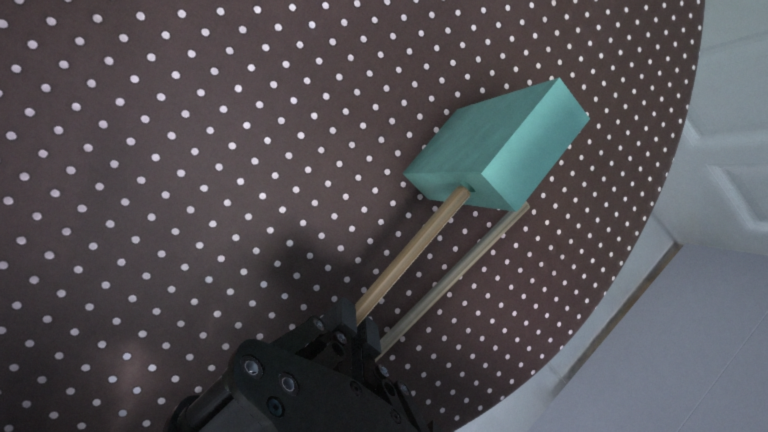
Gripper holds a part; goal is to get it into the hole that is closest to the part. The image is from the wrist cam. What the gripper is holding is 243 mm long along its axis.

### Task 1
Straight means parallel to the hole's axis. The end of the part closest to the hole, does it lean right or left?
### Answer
It leans right.
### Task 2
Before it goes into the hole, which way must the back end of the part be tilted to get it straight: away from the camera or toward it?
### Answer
The back end must be tilted 4° toward the camera.
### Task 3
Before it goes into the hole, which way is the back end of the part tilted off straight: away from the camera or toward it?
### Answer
The back end is tilted 4° away from the camera.
